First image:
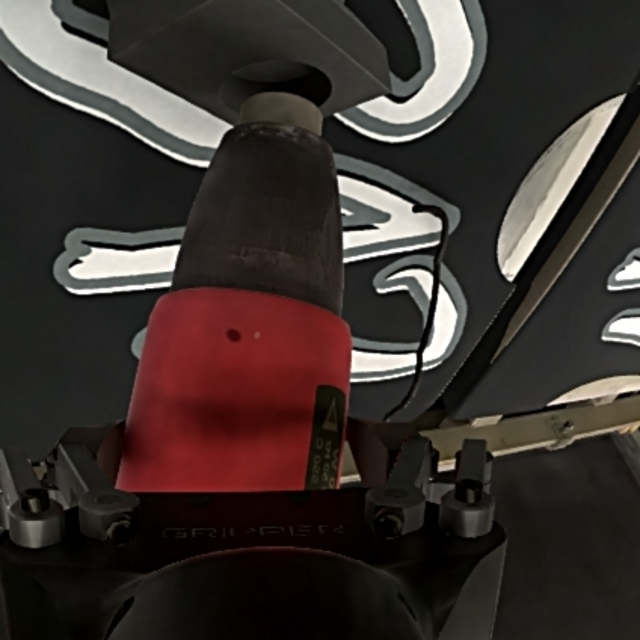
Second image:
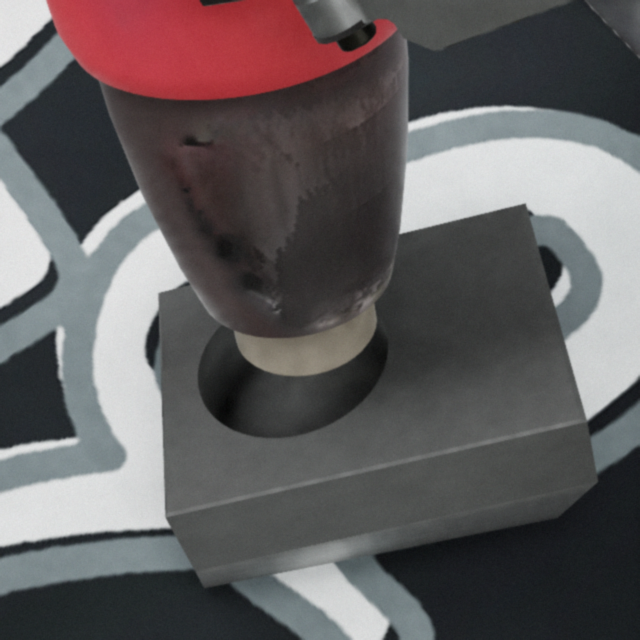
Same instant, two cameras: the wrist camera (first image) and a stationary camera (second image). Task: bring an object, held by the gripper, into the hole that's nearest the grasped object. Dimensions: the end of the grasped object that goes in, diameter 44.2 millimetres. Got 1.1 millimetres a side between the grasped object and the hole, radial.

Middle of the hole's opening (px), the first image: (275, 91)
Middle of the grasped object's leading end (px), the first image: (281, 112)
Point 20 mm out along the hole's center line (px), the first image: (278, 133)
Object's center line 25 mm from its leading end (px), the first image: (274, 169)
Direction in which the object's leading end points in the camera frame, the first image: [0.16, -0.95, 0.27]
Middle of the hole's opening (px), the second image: (291, 358)
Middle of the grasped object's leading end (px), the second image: (306, 330)
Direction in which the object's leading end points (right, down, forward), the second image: [0.14, 0.76, 0.63]
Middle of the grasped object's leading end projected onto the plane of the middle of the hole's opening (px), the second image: (323, 374)
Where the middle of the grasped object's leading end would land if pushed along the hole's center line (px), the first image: (279, 78)
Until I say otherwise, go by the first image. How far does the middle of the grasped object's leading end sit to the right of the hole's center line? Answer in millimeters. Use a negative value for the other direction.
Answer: 2
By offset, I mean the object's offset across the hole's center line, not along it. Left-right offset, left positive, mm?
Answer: -2 mm
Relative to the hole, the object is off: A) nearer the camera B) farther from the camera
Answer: A
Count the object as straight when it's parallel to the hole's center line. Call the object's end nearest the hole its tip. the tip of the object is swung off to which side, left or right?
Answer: right
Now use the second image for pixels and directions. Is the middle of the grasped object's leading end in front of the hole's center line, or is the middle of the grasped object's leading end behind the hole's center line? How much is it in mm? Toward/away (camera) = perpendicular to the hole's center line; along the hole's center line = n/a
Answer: 8 mm in front
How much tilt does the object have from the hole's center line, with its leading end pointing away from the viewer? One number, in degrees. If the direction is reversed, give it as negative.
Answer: -6.1
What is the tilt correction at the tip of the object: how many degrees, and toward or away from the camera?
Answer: 6.1° away from the camera
